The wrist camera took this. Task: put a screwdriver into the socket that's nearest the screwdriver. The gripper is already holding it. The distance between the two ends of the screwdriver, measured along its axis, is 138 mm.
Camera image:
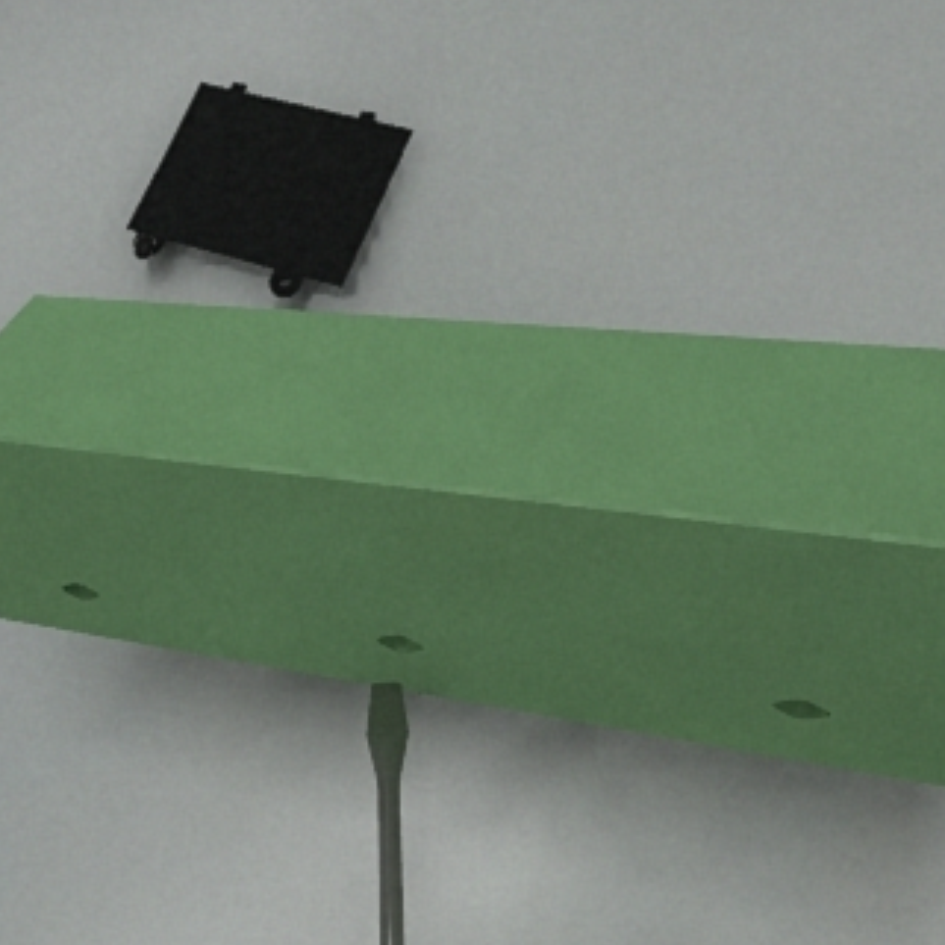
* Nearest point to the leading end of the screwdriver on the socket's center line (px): (386, 681)
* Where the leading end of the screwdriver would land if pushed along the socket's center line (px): (399, 645)

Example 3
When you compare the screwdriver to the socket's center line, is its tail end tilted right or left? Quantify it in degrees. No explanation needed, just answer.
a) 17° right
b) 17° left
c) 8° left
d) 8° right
a

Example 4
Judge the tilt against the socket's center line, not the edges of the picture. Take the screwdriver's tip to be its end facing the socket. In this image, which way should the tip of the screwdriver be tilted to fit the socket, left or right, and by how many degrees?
Right, 17 degrees
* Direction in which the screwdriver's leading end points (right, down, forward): [0.03, -0.64, 0.77]
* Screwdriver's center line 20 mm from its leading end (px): (389, 819)

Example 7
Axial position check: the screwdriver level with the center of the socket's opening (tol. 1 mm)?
No
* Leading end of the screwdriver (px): (386, 683)
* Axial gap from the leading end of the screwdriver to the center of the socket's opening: 6.6 mm
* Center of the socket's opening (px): (400, 644)

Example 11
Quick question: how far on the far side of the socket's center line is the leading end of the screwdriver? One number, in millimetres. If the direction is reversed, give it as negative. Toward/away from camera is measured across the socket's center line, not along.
0.4
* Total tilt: 17°
